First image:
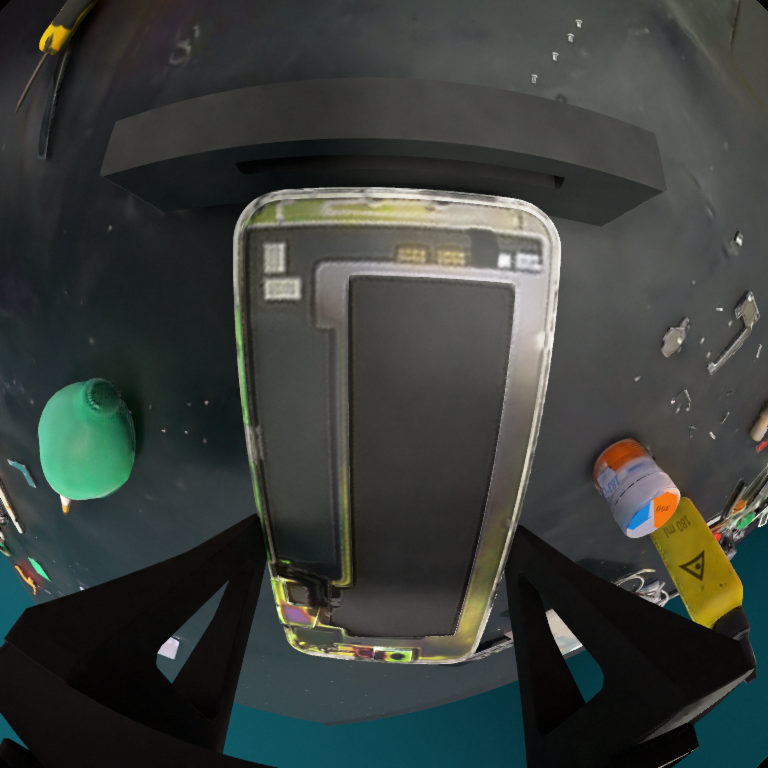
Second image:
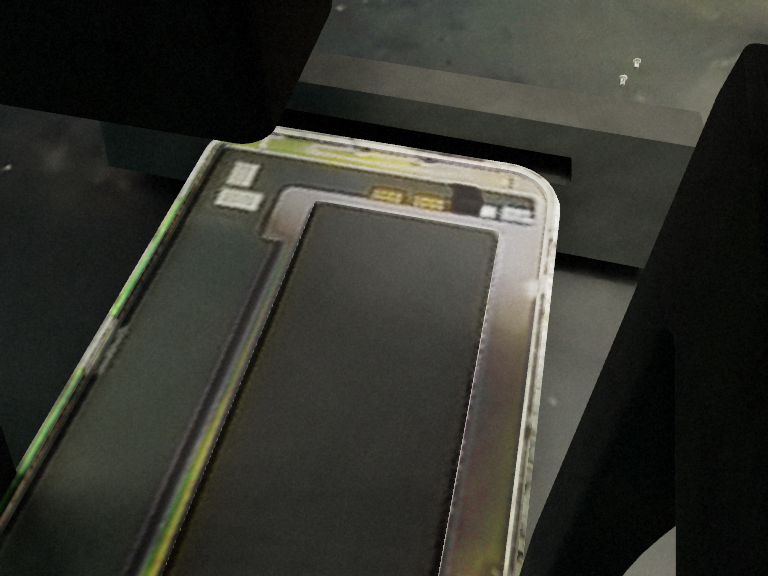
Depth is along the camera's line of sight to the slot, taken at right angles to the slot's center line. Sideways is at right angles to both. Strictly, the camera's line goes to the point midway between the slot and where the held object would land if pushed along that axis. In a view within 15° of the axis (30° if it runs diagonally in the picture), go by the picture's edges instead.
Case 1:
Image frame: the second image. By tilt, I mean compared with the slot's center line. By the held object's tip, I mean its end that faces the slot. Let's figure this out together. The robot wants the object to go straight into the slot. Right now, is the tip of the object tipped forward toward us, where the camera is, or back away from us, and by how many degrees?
Forward toward us, 12.0 degrees.
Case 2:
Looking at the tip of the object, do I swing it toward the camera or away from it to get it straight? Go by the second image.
Away
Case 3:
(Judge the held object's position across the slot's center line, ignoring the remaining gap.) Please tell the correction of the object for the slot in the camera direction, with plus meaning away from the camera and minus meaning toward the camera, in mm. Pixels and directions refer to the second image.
+2.9 mm
